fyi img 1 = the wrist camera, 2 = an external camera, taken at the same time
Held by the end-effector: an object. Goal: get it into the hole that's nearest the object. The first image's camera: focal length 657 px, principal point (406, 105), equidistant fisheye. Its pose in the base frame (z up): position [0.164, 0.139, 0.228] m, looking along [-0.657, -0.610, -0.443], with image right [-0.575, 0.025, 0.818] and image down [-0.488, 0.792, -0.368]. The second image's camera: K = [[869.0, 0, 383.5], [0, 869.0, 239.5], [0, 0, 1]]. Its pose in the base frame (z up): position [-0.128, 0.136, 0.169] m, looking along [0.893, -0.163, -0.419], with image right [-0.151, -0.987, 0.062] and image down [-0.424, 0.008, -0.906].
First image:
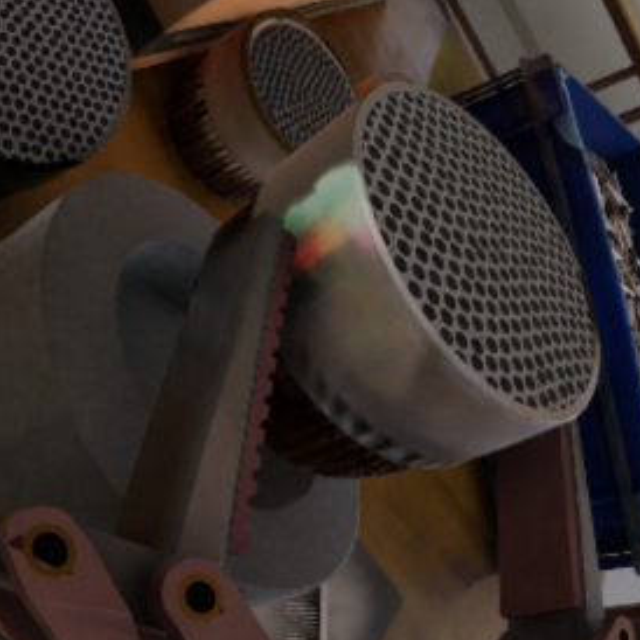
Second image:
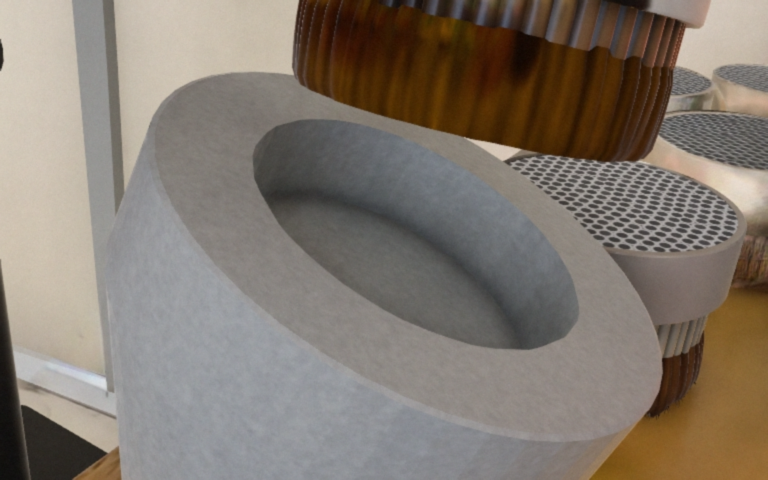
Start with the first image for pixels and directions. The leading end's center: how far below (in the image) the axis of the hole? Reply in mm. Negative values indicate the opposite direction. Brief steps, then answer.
Leading end at (318, 338), hole at (227, 369)
Gap along the axis ≈ 28.4 mm
Pushed straight in, it lands at (234, 384)
Its miss has a component of 15.8 px toward the bottom of the picture
Scale that way ≈ 3.69 px/mm
Offset = 15.8 / 3.69 = 4.3 mm
Answer: 4.3

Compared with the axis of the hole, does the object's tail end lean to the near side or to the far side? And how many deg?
20° to the near side
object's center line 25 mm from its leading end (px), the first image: (387, 300)
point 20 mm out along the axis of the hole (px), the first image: (285, 338)
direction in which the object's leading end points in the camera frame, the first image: [-0.72, 0.56, 0.41]
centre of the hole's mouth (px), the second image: (422, 221)
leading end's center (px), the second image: (467, 114)
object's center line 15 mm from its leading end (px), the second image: (485, 42)
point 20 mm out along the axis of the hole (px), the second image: (464, 149)
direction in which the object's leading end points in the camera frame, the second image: [-0.21, 0.94, 0.27]
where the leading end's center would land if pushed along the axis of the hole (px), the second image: (407, 219)

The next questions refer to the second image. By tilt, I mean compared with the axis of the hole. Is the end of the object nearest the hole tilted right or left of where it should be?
right

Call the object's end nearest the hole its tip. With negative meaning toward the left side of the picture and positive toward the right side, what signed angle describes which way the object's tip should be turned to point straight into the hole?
-16°

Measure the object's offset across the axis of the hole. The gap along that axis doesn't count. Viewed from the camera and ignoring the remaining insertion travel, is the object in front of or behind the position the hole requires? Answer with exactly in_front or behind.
in_front

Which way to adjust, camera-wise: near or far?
Far.
